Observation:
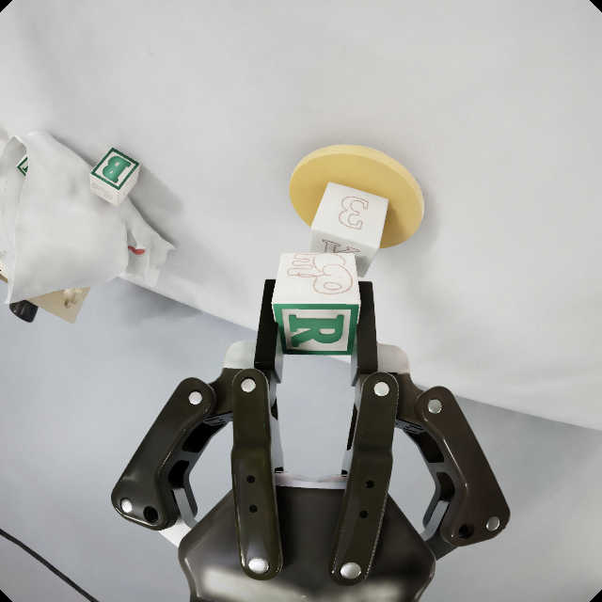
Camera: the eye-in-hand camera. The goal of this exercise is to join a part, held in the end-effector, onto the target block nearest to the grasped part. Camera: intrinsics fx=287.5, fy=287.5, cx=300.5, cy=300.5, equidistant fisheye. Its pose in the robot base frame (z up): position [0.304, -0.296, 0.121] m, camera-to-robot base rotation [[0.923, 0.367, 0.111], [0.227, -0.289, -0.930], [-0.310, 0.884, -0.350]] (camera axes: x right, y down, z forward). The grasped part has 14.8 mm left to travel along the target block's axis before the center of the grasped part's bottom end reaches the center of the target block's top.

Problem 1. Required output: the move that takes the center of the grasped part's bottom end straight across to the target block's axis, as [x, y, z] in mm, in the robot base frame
[5.6, 2.0, 0.0]
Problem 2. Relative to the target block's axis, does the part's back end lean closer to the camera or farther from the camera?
Closer
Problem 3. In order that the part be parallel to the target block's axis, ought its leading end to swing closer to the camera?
Yes
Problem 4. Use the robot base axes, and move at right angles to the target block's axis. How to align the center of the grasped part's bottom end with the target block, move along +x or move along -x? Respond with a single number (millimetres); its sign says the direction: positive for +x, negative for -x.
5.6
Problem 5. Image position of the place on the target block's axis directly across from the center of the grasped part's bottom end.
(331, 283)
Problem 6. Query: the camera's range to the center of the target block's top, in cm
13.4 cm
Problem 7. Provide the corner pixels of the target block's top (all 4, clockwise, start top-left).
(310, 227), (379, 248), (363, 279), (306, 261)
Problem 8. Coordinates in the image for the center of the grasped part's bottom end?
(318, 279)
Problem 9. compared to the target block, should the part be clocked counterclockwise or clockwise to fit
clockwise
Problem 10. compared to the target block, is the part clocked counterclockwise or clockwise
counterclockwise
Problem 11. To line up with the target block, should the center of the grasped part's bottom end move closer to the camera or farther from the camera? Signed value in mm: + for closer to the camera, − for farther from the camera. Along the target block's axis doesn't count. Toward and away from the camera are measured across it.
1.0
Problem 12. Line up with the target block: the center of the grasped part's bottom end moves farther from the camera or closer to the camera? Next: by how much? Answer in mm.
Closer, 1.0 mm
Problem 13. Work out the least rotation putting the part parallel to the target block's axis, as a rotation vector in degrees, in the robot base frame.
[27, -7, 0]
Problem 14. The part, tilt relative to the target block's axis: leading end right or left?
Left
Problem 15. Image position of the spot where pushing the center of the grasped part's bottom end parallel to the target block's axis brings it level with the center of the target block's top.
(327, 252)
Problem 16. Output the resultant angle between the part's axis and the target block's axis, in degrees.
28 deg
